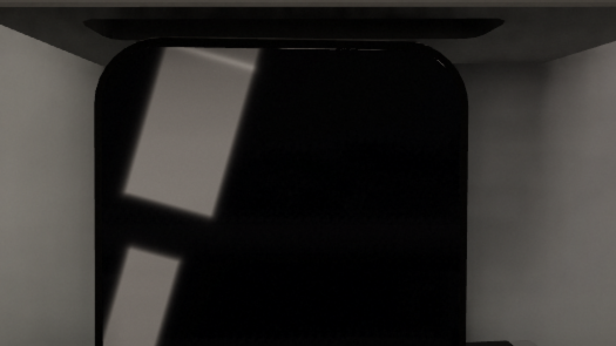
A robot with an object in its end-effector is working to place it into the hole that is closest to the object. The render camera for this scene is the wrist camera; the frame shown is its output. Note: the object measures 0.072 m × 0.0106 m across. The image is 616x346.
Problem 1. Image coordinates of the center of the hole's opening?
(298, 30)

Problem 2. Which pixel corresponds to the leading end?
(285, 41)

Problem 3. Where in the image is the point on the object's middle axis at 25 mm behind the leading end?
(284, 166)

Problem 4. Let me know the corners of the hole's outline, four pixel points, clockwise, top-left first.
(73, 19), (513, 18), (476, 38), (110, 40)

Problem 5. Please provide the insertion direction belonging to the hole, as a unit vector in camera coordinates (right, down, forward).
[-0.02, -1.00, -0.01]

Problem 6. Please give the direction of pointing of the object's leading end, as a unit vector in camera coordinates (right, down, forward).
[0.00, -1.00, -0.01]

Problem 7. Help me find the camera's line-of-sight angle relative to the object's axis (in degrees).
76

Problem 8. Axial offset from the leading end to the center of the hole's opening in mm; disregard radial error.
1.0 mm

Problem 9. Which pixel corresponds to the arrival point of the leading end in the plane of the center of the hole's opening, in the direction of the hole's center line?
(285, 36)

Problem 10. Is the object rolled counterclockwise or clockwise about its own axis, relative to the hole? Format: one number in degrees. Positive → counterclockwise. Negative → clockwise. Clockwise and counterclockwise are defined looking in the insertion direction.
0

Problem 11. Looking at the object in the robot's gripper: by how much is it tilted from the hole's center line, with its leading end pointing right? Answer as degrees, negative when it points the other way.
+1

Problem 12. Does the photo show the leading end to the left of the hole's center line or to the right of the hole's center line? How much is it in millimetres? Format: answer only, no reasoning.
2.5 mm left

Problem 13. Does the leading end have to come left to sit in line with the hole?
no

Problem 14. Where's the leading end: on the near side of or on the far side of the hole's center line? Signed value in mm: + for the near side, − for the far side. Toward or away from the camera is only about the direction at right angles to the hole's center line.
-4.6
